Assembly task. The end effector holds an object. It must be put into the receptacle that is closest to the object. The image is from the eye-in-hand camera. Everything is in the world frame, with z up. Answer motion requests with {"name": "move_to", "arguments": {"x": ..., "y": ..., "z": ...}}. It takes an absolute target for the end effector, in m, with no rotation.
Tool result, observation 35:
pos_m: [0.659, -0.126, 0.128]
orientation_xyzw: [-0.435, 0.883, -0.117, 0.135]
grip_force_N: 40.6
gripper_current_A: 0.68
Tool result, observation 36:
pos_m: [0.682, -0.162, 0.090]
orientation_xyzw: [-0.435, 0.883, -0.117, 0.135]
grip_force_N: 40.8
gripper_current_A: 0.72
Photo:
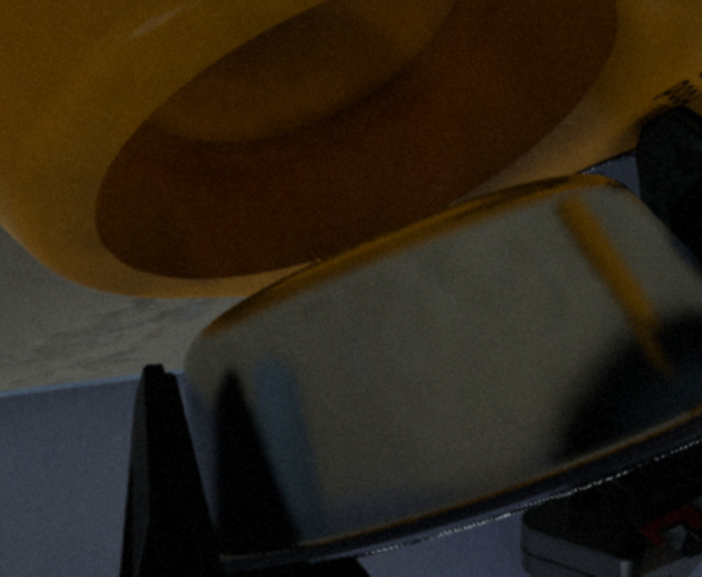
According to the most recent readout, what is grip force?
40.8 N
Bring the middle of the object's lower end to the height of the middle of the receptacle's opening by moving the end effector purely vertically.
{"name": "move_to", "arguments": {"x": 0.682, "y": -0.162, "z": 0.063}}
